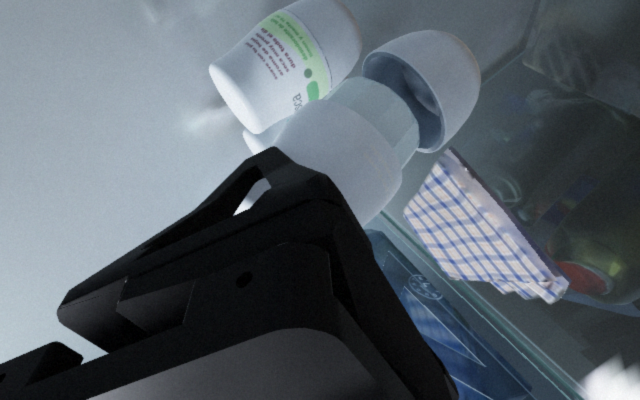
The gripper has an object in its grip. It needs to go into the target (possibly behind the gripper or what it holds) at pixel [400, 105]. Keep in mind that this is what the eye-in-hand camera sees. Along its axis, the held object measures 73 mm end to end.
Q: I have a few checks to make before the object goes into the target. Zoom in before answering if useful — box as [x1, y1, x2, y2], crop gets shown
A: [260, 20, 480, 240]
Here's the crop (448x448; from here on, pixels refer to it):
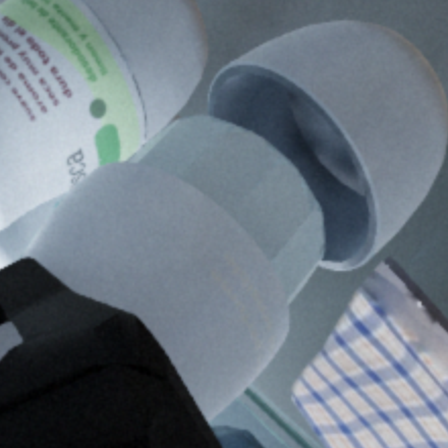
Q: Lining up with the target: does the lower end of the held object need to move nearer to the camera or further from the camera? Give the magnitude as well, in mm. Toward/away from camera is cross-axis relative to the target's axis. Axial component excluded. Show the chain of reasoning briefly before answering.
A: Leading end at (235, 203), target at (286, 173)
Gap along the axis ≈ 13.0 mm
Pushed straight in, it lands at (278, 171)
Its miss has a component of 5.1 px further from the camera
Scale that way ≈ 2.25 px/mm
Offset = 5.1 / 2.25 = 2.3 mm
So: 2.3 mm nearer
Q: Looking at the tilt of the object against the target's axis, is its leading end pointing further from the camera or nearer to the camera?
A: Further
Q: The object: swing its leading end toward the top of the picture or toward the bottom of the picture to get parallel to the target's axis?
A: Down
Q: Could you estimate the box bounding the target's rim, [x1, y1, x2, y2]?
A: [215, 74, 369, 261]
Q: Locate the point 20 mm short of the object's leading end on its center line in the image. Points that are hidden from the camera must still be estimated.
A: (183, 263)
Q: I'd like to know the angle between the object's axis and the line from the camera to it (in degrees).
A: 55
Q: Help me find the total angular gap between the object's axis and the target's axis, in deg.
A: 14
